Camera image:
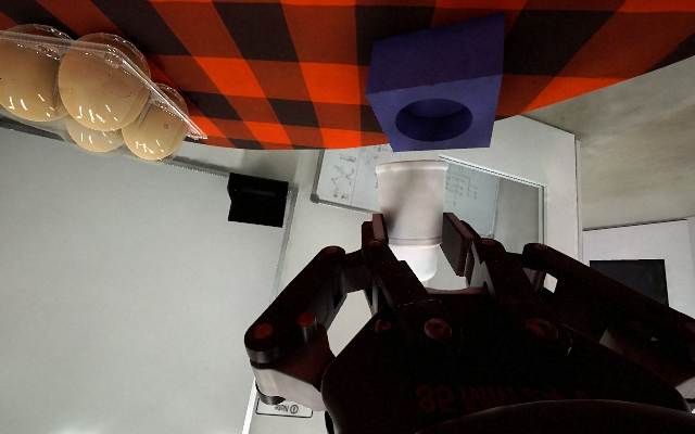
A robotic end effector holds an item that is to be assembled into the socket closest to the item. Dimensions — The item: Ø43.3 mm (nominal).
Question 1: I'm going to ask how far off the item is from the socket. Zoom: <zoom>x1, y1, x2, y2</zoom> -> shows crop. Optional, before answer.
<zoom>320, 50, 610, 340</zoom>
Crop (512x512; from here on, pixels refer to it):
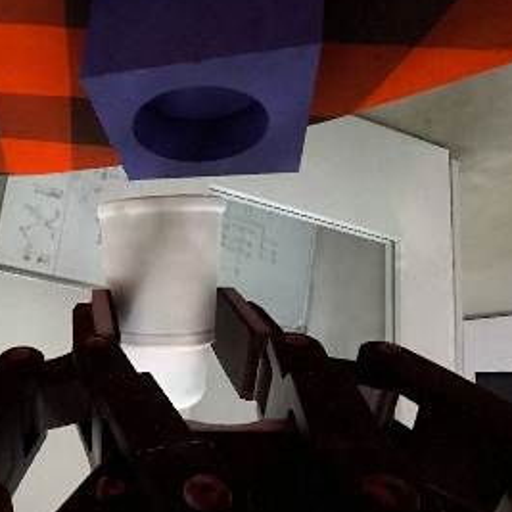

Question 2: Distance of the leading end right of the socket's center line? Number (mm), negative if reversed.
-10.2

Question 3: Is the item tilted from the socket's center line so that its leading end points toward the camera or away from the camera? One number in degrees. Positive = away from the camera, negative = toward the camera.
-19.1

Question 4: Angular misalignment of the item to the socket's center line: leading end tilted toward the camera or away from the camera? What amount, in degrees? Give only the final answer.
toward, 19.1°

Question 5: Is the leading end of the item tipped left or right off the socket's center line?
left

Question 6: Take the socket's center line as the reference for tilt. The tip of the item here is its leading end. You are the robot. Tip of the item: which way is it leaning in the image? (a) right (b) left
b

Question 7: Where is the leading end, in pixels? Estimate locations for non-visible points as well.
(159, 202)

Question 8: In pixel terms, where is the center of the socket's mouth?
(197, 128)

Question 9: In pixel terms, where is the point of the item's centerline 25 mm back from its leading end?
(160, 274)

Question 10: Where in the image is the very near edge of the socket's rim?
(204, 85)

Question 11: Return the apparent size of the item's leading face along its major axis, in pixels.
129 px

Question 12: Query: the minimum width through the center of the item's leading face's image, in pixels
13 px

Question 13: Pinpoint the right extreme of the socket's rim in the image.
(267, 129)

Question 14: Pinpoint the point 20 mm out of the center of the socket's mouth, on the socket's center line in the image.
(192, 181)

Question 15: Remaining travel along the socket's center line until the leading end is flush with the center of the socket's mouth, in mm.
26.8 mm

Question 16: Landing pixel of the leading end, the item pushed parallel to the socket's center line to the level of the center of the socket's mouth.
(167, 134)
